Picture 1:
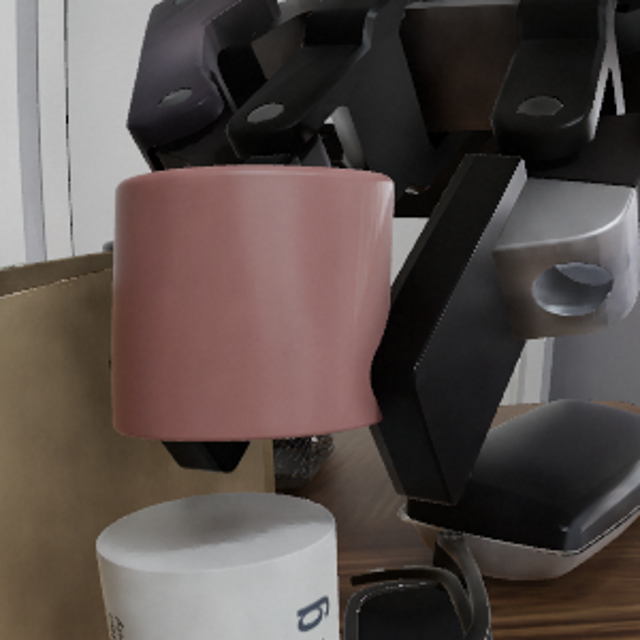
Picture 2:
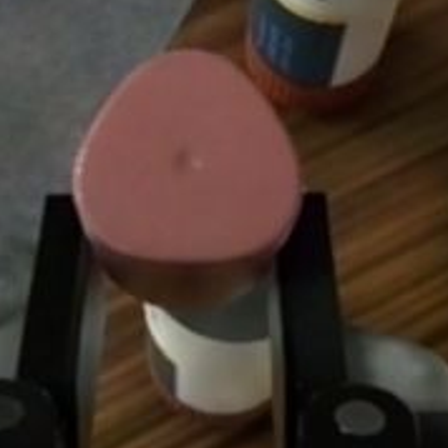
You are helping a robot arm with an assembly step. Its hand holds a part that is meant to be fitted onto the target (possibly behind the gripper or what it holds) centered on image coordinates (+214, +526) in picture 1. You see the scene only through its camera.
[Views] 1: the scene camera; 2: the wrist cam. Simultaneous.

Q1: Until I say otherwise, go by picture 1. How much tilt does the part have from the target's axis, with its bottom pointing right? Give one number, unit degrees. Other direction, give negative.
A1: -2
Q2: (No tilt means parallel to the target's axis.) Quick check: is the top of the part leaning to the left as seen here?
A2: No.
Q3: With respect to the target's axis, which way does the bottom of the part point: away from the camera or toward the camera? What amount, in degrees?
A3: Toward, 3 degrees
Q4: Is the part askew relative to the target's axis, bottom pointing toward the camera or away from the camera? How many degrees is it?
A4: Toward, 3 degrees
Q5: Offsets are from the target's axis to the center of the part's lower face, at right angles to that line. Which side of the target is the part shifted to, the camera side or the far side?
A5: The camera side, 5.7 mm.
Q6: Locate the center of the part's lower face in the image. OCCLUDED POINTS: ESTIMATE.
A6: x=250, y=417
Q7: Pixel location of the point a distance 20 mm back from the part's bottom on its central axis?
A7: x=246, y=222
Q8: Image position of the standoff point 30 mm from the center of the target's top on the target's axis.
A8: x=194, y=257
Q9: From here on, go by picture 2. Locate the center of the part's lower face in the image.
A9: x=185, y=208
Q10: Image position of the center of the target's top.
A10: x=235, y=248
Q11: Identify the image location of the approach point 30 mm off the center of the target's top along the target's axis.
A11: x=245, y=185
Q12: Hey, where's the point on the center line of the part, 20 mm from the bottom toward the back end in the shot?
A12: x=187, y=170
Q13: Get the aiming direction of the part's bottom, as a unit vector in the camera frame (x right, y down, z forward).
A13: [0.04, 0.31, 0.95]
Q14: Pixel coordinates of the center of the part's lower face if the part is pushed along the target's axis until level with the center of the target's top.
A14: x=185, y=234
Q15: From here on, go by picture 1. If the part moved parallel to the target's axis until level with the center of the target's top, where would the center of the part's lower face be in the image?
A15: x=258, y=539
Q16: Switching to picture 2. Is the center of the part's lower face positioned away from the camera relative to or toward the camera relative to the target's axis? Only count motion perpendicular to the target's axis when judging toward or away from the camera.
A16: Away
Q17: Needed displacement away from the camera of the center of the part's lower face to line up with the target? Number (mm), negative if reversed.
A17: -1.3
